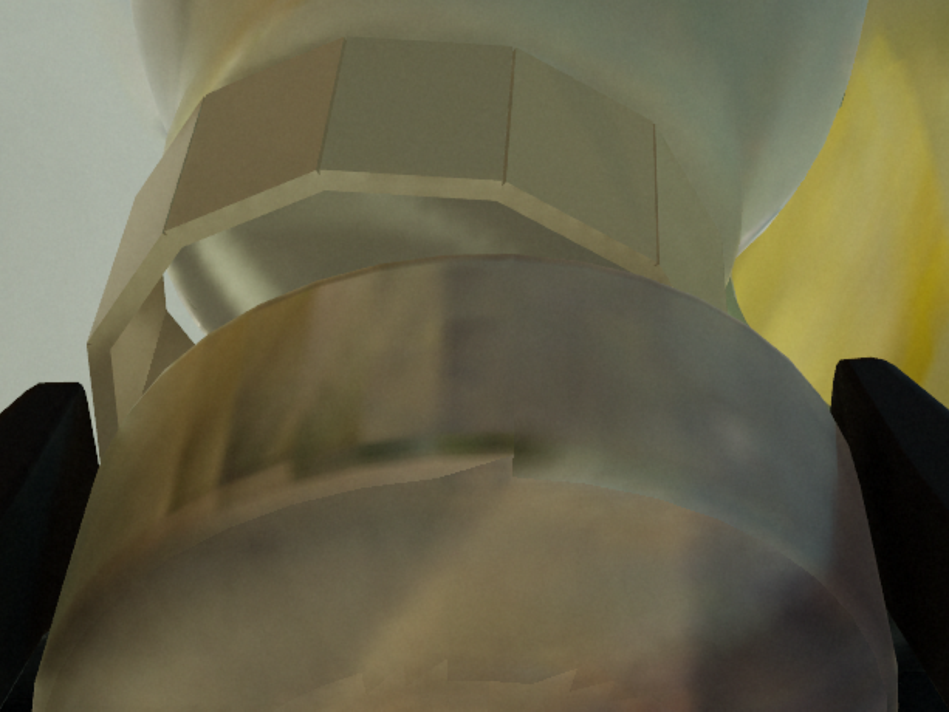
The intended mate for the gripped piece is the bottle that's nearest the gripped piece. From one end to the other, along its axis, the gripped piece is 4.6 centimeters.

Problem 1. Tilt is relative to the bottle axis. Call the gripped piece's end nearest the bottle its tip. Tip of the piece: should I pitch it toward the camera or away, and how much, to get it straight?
Toward, 4°

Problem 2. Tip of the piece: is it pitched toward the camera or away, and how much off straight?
Away, 4°

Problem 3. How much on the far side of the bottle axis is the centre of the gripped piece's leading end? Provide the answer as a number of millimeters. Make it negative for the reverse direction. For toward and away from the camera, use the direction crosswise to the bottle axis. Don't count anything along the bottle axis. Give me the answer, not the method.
1.7
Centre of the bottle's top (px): [406, 425]
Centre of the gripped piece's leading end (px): [472, 535]
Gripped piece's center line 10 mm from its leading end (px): [478, 669]
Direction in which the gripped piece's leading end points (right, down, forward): [-0.03, -0.52, 0.85]
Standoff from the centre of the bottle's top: 6.6 mm
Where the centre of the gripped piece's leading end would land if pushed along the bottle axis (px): [479, 453]
